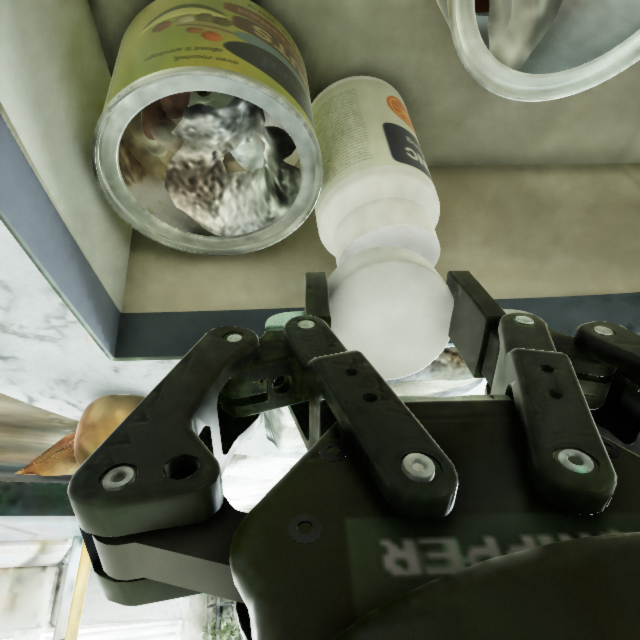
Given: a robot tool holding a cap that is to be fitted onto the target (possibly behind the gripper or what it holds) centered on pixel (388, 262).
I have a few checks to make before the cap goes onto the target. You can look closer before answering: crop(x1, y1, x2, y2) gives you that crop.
crop(210, 150, 470, 410)
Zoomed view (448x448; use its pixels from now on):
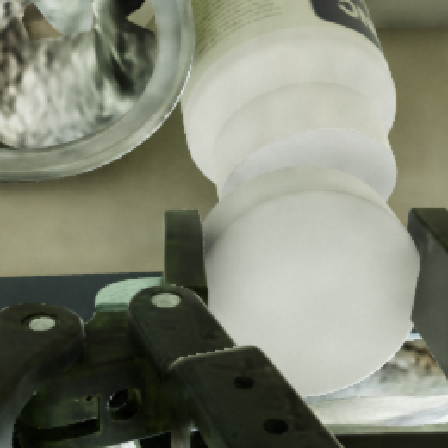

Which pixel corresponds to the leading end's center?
(295, 268)

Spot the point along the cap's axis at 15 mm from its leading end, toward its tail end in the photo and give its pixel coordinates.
(308, 300)

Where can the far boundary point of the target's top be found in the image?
(319, 244)

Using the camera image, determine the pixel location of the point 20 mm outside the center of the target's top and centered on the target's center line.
(325, 263)

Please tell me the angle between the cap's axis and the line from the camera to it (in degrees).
27°

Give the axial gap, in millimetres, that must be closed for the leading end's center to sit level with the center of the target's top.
19.6 mm

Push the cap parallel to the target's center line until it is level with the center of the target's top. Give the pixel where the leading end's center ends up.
(280, 200)

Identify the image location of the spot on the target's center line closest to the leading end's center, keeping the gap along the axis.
(325, 261)

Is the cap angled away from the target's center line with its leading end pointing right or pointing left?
left

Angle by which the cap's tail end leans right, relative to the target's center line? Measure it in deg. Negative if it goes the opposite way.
+4

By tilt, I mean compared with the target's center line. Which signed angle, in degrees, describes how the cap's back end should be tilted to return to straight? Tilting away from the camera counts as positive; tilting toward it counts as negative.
+29°

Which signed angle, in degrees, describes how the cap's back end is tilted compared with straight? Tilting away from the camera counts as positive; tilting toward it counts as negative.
-29°

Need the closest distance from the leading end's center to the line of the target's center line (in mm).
6.5 mm
